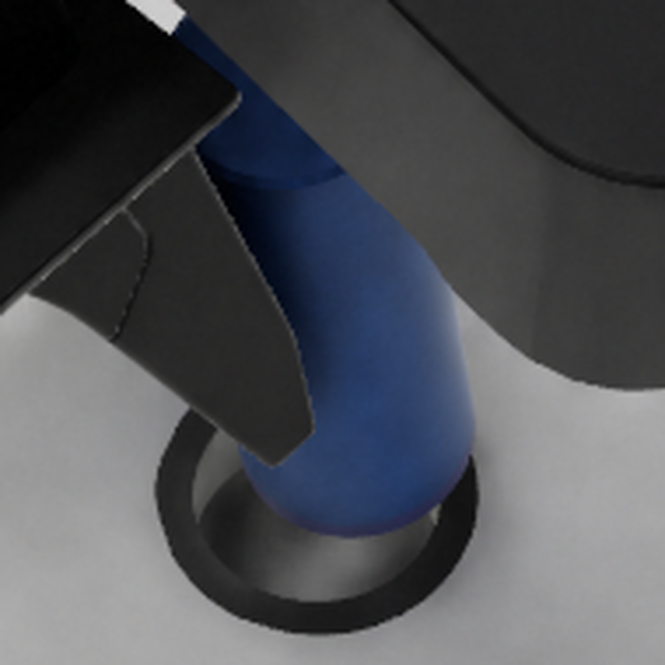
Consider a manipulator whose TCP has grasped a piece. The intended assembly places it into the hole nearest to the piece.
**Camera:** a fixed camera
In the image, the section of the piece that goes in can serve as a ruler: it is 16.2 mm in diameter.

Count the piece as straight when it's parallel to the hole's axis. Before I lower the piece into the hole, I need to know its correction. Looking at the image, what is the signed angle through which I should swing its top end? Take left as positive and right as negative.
-6.3°

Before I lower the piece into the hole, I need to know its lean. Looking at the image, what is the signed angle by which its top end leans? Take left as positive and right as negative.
6.3°

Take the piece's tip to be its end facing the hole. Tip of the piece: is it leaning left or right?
Right.

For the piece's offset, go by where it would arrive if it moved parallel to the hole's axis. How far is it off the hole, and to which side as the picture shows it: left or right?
2.7 mm to the right

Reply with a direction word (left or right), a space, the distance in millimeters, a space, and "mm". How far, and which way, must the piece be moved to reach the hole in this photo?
left 2.7 mm

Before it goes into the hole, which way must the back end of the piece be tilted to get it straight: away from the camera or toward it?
The back end must be tilted 4.0° away from the camera.

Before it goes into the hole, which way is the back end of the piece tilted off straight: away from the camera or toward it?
The back end is tilted 4.0° toward the camera.

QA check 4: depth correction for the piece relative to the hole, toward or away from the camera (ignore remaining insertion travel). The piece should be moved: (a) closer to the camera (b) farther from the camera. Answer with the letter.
a

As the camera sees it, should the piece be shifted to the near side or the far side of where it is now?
the near side

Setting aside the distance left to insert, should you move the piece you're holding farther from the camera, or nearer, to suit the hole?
Nearer
